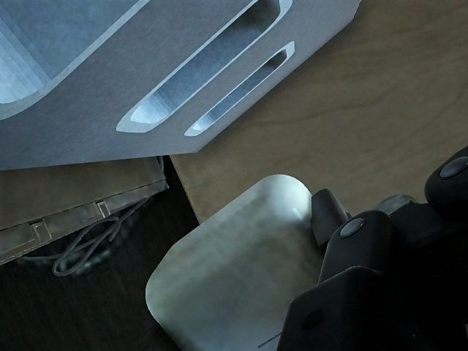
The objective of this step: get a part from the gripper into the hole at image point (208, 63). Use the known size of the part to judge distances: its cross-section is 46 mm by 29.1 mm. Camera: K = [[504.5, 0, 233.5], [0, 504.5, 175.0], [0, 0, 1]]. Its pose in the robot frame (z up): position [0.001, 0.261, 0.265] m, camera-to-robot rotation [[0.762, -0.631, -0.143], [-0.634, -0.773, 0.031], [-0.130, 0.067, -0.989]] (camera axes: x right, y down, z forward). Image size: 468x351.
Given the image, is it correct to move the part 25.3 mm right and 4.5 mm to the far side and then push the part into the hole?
Not yet. Tilt the part's tail end 8 degrees to the near side, pivoting on its leading end. Turn it 8 degrees clockwise, as seen from its tail end. Then make that move, and push it straight in.
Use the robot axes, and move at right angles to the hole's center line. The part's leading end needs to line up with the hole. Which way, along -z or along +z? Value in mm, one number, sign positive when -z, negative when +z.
8.0
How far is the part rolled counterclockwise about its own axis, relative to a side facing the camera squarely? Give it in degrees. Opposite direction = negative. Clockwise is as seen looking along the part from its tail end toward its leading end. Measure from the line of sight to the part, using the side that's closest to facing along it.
21
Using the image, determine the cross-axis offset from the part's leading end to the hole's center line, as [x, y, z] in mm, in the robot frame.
[24.4, 0.0, -8.0]
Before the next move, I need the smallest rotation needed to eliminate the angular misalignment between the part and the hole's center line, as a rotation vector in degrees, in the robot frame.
[-8, 0, 2]
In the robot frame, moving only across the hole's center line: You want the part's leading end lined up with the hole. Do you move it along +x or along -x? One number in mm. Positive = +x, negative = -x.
24.4
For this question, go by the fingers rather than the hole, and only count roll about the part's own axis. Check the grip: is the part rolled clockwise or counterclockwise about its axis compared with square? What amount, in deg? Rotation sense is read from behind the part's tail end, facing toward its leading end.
counterclockwise, 7 degrees
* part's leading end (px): [210, 223]
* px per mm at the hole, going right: 3.9
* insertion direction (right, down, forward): [-0.63, -0.77, 0.03]
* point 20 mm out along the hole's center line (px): [258, 123]
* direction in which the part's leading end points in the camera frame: [-0.62, -0.78, -0.10]
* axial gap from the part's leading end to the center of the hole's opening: 31.9 mm
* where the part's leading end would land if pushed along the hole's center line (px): [129, 124]
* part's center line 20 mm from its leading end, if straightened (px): [261, 286]
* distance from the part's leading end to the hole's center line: 25.7 mm
